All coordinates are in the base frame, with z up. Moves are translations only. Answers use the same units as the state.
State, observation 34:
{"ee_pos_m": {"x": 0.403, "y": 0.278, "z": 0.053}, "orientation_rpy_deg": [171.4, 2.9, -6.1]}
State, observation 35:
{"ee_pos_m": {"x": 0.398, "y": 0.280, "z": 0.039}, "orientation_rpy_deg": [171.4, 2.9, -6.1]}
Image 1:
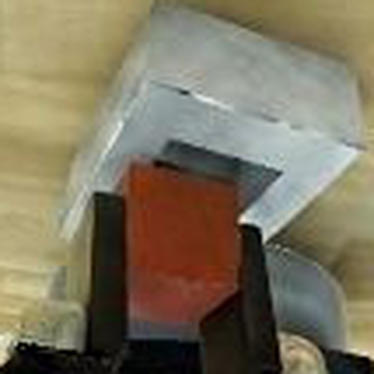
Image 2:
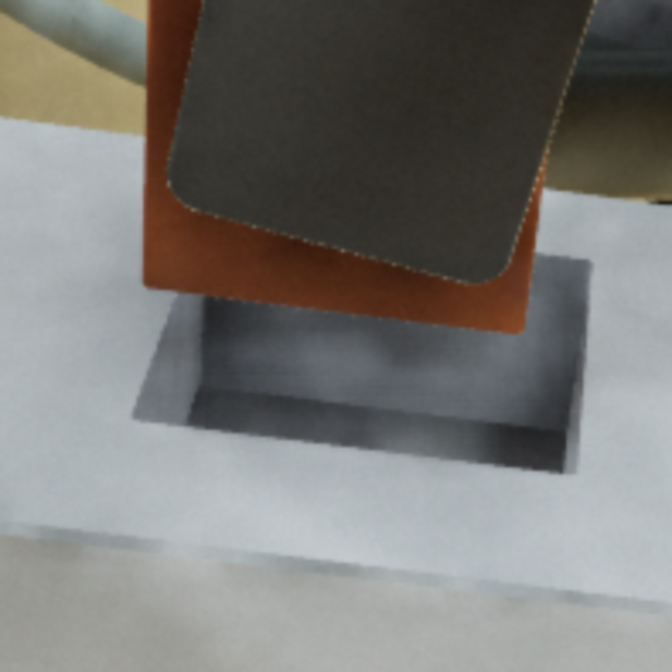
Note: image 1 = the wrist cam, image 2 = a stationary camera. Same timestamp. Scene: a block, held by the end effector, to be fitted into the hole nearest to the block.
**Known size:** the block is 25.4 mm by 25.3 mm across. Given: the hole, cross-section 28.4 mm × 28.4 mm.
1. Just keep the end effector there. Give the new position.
{"x": 0.398, "y": 0.280, "z": 0.039}
